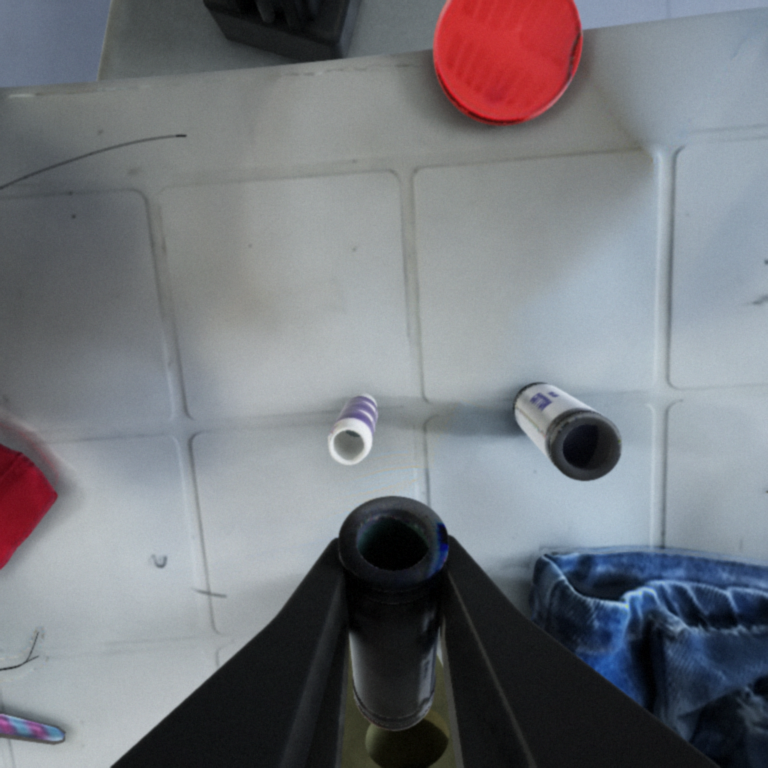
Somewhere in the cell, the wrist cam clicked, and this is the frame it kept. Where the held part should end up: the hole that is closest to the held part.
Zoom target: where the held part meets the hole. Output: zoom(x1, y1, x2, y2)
zoom(180, 298, 650, 768)
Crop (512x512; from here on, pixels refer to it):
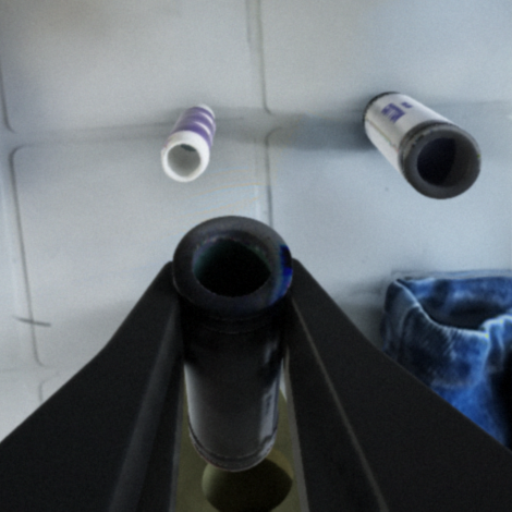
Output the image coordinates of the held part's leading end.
x=233, y=422
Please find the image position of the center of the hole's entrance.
x=247, y=477
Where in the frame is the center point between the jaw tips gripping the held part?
x=231, y=285
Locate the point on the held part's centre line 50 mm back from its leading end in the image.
x=232, y=286
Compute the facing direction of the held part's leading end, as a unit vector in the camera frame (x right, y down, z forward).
[0.01, 0.80, 0.60]
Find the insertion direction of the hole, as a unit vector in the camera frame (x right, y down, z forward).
[0.11, 0.98, 0.16]
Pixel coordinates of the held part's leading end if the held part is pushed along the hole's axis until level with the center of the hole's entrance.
x=239, y=476
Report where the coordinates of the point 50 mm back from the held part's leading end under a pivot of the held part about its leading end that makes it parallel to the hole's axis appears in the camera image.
x=207, y=209
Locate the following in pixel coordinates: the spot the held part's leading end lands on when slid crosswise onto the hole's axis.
x=240, y=422
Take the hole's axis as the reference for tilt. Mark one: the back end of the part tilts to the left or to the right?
right
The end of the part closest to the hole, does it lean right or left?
It leans left.
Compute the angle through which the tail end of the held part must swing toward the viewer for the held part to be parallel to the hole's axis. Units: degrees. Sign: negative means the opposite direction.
-28
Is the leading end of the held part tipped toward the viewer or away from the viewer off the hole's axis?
Away
